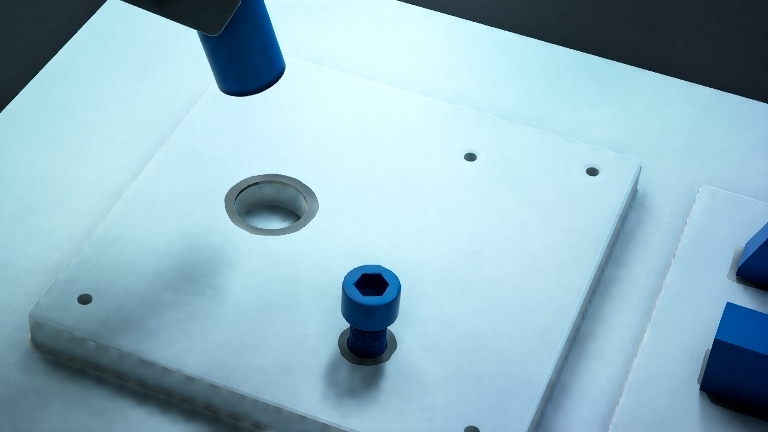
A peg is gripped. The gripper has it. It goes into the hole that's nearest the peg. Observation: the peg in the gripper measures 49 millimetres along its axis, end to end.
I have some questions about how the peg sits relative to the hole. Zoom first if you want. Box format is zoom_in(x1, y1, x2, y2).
zoom_in(90, 10, 370, 290)
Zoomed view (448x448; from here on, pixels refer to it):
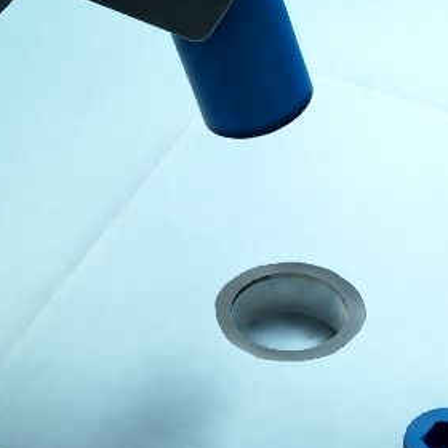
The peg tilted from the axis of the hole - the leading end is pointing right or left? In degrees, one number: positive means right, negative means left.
17
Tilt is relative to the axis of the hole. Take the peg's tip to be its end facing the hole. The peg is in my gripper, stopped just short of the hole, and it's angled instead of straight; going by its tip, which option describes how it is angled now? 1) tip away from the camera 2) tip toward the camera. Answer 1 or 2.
2
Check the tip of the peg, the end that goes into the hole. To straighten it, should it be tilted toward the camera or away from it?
Away from it
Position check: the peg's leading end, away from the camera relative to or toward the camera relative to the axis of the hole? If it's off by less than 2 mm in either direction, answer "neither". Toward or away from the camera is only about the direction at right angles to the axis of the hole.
neither
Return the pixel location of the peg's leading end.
[259, 105]
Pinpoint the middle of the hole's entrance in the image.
[289, 310]
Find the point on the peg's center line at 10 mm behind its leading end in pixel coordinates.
[238, 47]
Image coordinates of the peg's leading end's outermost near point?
[257, 139]
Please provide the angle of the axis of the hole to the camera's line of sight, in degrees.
48°
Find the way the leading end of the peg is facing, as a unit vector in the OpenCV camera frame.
[0.23, 0.73, 0.65]
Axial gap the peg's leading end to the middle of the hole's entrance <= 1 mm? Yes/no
no
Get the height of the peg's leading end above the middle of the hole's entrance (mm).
38 mm
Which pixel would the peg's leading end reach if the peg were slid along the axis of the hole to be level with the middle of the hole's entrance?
[258, 308]
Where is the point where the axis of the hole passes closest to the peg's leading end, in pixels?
[292, 107]
